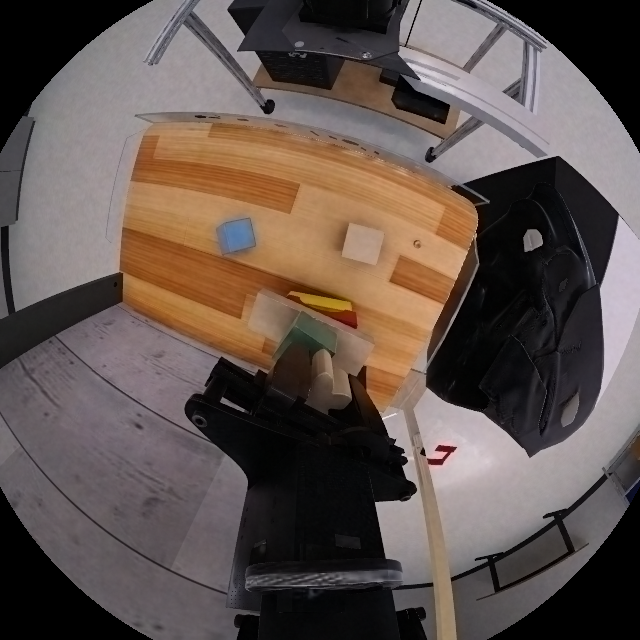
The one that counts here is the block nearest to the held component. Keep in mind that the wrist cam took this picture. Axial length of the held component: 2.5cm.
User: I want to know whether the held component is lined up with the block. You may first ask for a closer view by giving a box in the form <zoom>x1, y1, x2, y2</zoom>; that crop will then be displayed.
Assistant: <zoom>230, 270, 420, 460</zoom>
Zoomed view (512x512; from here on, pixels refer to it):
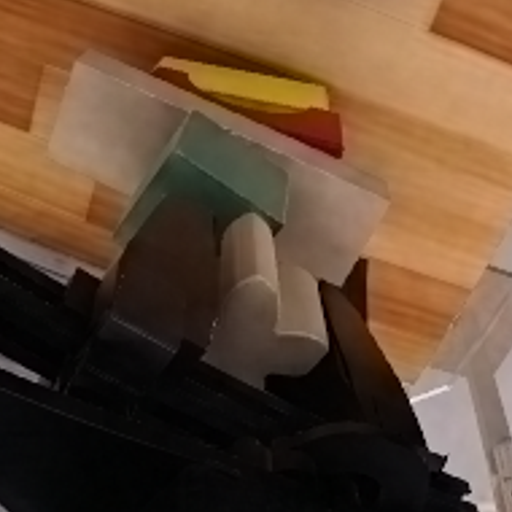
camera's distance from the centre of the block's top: 14.8 cm
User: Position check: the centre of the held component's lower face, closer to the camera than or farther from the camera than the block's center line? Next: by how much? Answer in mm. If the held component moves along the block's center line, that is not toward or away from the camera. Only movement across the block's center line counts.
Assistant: farther, 2 mm
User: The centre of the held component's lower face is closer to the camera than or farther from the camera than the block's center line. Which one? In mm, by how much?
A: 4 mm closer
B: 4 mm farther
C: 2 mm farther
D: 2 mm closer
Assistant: C
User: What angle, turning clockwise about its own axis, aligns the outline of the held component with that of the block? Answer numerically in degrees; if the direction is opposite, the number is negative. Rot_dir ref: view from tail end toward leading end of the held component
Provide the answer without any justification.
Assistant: -19
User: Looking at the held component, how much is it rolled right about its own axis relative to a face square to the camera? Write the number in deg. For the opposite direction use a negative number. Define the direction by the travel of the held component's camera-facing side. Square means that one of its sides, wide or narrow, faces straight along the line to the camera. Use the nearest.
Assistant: -35
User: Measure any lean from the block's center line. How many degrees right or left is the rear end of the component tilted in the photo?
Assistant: 7° right.
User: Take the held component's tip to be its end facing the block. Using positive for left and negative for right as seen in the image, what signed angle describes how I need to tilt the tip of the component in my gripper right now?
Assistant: -7°
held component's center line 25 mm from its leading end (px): (243, 352)
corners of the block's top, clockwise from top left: (174, 151), (286, 226), (212, 311), (108, 244)
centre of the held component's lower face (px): (241, 278)
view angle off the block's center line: 31°
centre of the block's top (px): (194, 236)
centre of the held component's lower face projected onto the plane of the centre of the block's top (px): (245, 257)
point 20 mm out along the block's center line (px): (176, 286)
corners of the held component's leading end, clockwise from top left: (158, 268), (254, 204), (322, 286), (229, 342)
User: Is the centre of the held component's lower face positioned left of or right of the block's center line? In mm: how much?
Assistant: right, 12 mm
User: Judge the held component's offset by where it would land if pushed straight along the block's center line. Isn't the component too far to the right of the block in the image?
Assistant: Yes
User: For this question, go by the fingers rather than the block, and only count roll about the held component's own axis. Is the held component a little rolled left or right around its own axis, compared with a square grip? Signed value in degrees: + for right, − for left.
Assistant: 19
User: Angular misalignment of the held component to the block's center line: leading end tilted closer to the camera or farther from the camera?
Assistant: farther
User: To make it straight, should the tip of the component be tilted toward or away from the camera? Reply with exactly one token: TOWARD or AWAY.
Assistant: TOWARD
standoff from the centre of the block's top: 9 mm
